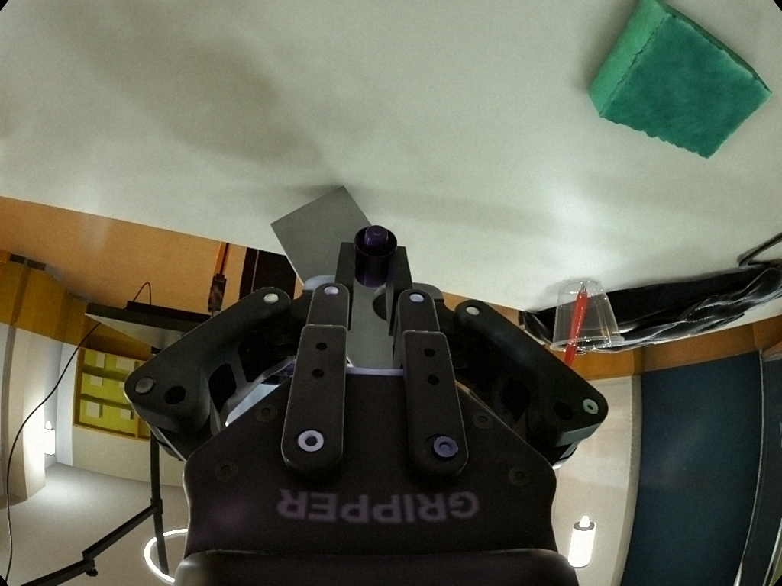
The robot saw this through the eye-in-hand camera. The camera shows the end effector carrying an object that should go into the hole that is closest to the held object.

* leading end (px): [371, 274]
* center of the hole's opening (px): [391, 302]
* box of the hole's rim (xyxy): [372, 283, 411, 321]
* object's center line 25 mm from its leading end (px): [376, 239]
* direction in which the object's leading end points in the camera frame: [-0.13, 0.55, 0.83]
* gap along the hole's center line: 31 mm
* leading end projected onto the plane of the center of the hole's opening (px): [369, 292]
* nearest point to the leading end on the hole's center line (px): [397, 285]

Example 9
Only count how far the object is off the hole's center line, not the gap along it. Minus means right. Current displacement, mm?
13 mm

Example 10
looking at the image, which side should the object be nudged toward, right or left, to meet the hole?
right

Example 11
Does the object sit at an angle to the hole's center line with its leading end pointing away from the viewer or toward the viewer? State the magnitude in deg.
toward, 16.7°

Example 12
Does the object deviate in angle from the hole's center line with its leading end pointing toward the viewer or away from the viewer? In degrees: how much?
toward, 16.7°
